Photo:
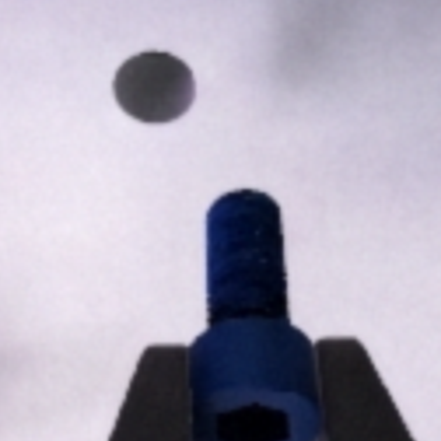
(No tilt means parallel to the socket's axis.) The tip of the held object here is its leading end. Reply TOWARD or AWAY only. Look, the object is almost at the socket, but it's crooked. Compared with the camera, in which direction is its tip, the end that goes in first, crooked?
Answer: TOWARD
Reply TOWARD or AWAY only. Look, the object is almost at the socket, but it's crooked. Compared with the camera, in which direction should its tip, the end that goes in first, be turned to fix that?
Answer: AWAY
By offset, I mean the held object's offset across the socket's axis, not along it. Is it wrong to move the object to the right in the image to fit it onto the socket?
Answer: Yes
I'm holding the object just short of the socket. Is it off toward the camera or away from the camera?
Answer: It's off away from the camera.
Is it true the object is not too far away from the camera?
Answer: No
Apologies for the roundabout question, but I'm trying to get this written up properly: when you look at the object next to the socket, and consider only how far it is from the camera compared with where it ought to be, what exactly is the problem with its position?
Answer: It's too far from the camera
